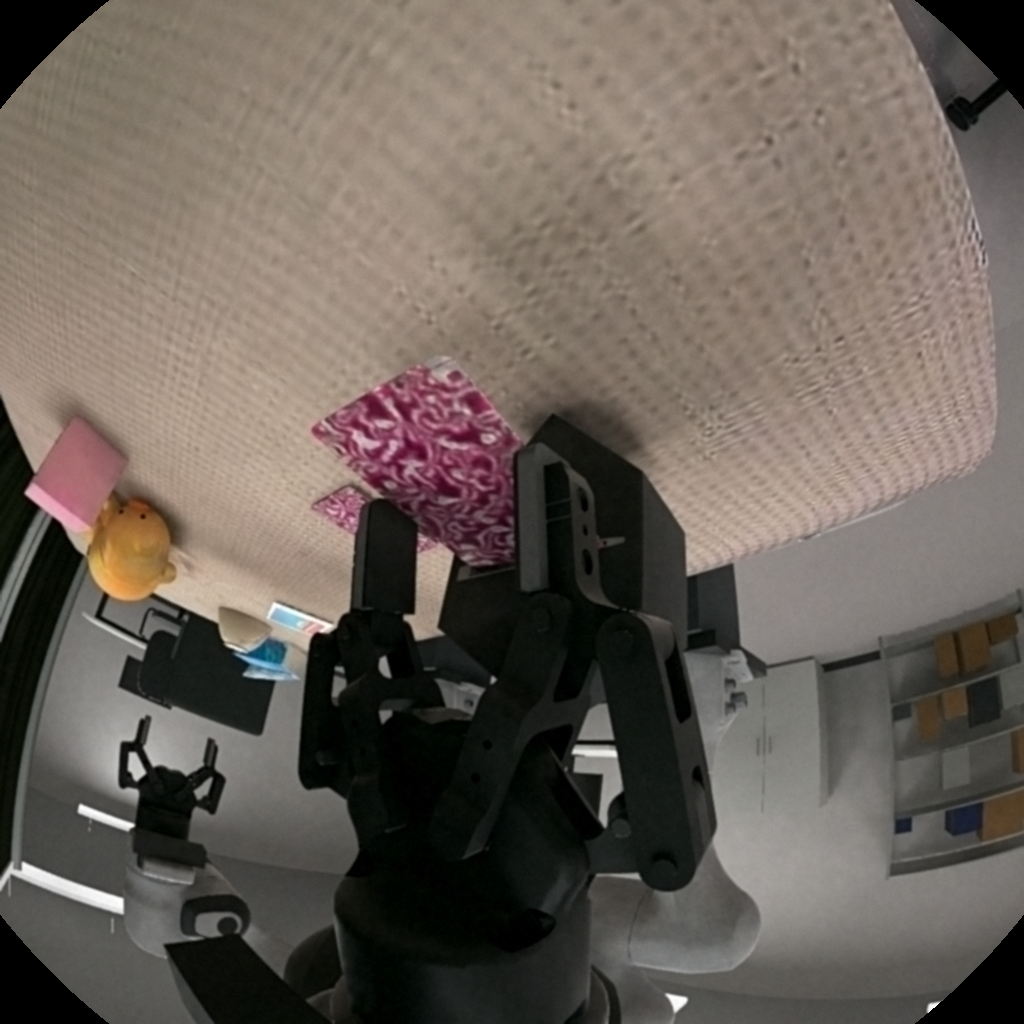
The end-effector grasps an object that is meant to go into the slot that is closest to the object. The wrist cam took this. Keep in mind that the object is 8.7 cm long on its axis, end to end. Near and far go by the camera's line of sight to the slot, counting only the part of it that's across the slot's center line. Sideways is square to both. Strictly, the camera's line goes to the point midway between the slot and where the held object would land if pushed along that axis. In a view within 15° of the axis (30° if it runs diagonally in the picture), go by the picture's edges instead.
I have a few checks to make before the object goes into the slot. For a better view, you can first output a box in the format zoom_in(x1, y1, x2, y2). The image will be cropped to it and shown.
zoom_in(260, 270, 710, 720)
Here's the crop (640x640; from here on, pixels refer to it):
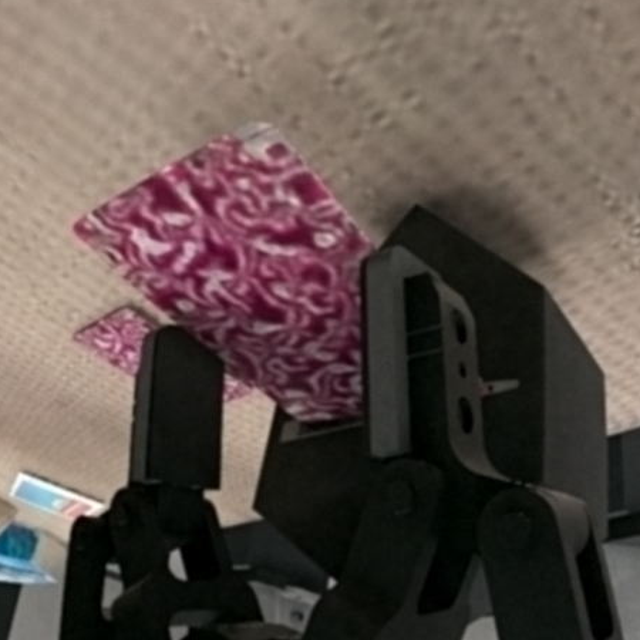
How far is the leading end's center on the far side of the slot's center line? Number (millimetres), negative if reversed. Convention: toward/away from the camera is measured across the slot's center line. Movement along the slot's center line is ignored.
-4
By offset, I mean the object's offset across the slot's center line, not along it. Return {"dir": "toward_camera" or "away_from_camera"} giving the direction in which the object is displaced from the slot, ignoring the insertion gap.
{"dir": "toward_camera"}
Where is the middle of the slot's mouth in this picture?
(386, 406)
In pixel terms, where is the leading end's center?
(389, 410)
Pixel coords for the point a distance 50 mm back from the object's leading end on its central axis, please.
(271, 296)
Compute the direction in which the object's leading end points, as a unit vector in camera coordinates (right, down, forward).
[0.54, 0.55, 0.64]
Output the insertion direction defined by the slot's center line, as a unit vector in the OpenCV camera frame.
[0.60, 0.49, 0.63]
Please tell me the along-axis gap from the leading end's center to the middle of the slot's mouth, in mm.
2 mm
